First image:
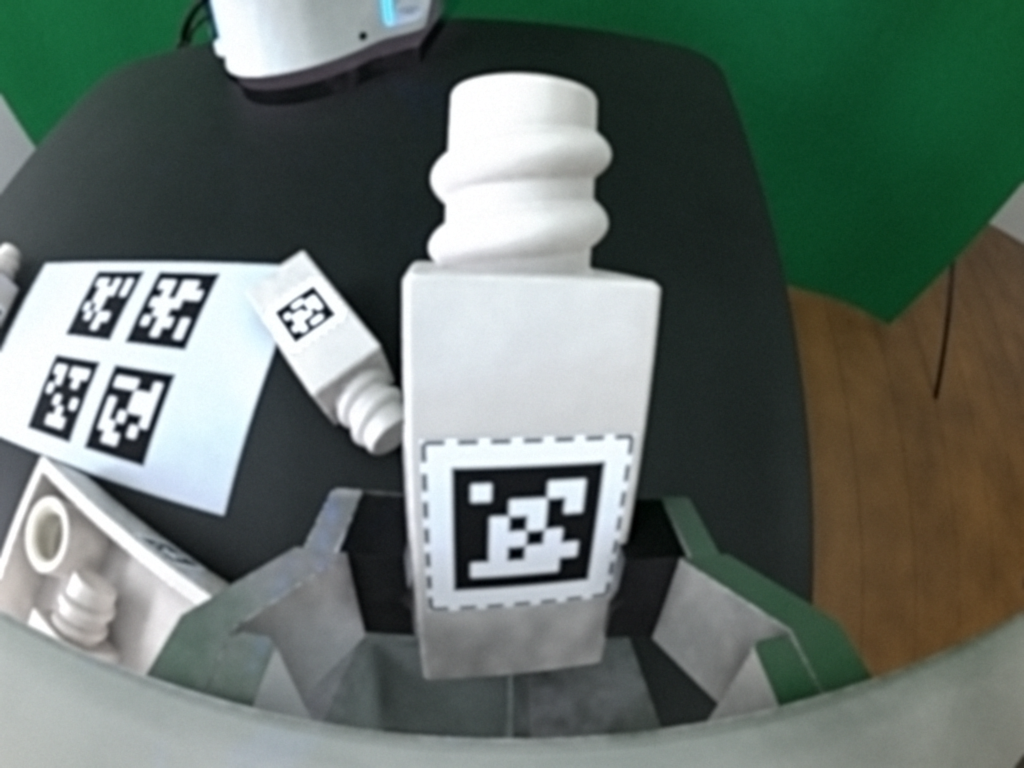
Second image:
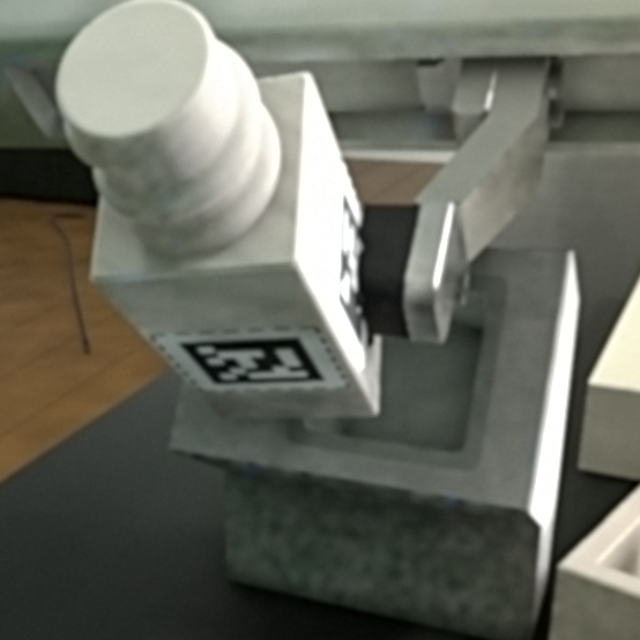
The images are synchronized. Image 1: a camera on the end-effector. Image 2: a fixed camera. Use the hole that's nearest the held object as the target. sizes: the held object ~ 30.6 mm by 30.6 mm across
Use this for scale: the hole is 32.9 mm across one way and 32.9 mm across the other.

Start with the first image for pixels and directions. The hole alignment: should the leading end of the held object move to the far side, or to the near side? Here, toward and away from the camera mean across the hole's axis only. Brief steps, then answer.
The first image: leading end at (501, 616), hole at (431, 697)
The second image: leading end at (301, 344), hole at (393, 362)
Let g be the gap along the axis, d the offset away from the first image's camera, and s the offset to the right in the first image
s ≈ 13.5 mm
In the first image it looks 15.2 mm out along the axis: 0.71 g + 0.7 d - 0.06 s = 15.2
In the second image it looks 14.0 mm out along the axis: 0.28 g - 0.67 d + 0.69 s = 14.0
Solving: g = 20.9 mm, d = 1.7 mm
Answer: near side
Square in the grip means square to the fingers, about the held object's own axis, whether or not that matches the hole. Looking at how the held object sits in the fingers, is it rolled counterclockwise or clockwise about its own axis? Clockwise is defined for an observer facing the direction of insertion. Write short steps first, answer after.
Across its leading end, its midline runs from (421, 620) to (578, 608)
Square in the fingers, that would run from (422, 613) to (580, 616)
So it's rolled about 8° counterclockwise
Answer: counterclockwise
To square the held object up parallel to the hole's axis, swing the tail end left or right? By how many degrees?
right, 1°
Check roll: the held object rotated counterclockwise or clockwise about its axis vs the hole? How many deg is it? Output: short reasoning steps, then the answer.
Across its leading end, its midline runs from (421, 620) to (578, 608)
Matched to the hole, that would run from (422, 611) to (580, 617)
So it's rolled about 10° counterclockwise
Answer: counterclockwise, 10°
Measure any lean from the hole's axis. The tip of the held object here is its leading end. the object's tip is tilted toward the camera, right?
no
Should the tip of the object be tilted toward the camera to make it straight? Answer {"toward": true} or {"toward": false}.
{"toward": true}
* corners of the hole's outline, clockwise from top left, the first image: (372, 642), (511, 654), (512, 762), (332, 741)
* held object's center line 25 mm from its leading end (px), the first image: (506, 505)
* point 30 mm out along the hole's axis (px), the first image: (428, 578)
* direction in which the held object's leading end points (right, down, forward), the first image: [-0.04, 0.96, 0.28]
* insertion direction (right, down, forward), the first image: [-0.06, 0.99, 0.13]
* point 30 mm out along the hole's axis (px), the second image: (361, 326)
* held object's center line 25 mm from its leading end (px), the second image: (267, 289)
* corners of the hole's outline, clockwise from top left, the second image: (330, 278), (490, 292), (463, 453), (302, 429)
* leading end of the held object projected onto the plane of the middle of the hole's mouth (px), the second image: (328, 367)
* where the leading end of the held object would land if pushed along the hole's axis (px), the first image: (497, 693)
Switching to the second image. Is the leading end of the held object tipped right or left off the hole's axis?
left
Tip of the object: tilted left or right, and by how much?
Left by 3°
